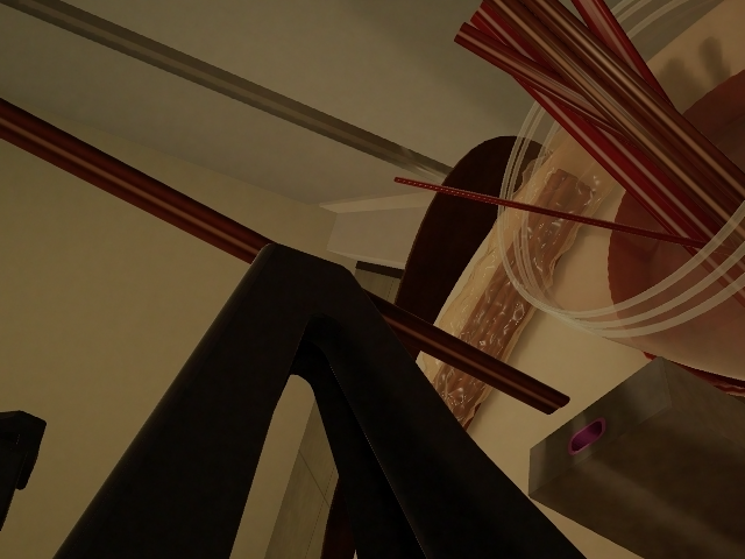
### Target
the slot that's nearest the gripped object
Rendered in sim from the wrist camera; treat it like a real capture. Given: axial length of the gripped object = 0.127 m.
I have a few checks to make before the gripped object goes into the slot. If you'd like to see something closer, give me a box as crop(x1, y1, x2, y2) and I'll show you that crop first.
crop(440, 290, 640, 490)
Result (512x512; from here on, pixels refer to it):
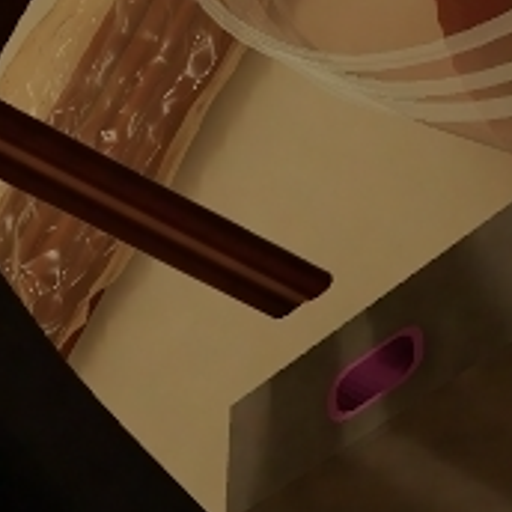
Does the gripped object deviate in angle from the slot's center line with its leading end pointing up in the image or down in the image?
Up
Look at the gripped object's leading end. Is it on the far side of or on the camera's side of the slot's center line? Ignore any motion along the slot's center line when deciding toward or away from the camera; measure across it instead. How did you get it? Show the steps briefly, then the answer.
Leading end at (301, 295), slot at (374, 374)
Gap along the axis ≈ 3.7 mm
Pushed straight in, it lands at (344, 319)
Its miss has a component of 51.6 px away from the camera
Scale that way ≈ 7.73 px/mm
Offset = 51.6 / 7.73 = 6.7 mm
Final answer: Far side
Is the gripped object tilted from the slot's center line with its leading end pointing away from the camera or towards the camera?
Away
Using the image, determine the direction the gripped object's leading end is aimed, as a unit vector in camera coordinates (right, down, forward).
[0.85, 0.45, 0.27]
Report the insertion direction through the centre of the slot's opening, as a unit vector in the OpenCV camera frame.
[0.87, 0.48, 0.08]
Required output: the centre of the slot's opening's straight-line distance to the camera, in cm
10.5 cm
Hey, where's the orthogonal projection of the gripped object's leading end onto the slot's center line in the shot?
(328, 349)
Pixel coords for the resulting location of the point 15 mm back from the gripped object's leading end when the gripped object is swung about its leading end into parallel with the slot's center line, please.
(125, 198)
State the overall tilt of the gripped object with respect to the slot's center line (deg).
11
